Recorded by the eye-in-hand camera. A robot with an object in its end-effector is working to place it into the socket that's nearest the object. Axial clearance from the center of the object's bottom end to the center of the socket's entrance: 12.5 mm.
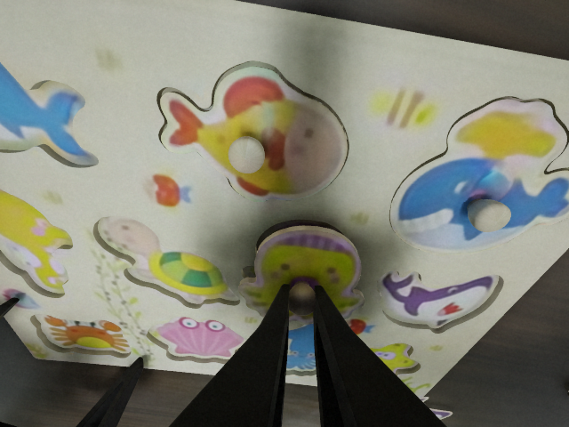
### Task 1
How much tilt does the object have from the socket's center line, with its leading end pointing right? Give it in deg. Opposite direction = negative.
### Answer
1
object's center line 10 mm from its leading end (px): (303, 297)
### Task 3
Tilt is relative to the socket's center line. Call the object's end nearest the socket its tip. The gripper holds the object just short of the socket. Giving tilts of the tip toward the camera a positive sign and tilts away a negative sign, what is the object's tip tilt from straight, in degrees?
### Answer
-3°
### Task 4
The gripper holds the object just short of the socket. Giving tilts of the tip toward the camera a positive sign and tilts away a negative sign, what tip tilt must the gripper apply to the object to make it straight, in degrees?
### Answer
+3°
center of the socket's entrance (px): (300, 269)
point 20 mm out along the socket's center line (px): (301, 301)
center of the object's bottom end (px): (303, 281)
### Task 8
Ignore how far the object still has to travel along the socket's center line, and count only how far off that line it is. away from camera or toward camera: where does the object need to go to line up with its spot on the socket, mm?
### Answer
away from camera, 4.9 mm
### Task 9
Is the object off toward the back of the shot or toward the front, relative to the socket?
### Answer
Toward the front
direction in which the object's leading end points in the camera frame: [0.04, -0.47, 0.88]
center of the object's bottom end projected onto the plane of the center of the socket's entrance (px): (302, 262)
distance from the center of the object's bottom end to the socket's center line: 5.0 mm
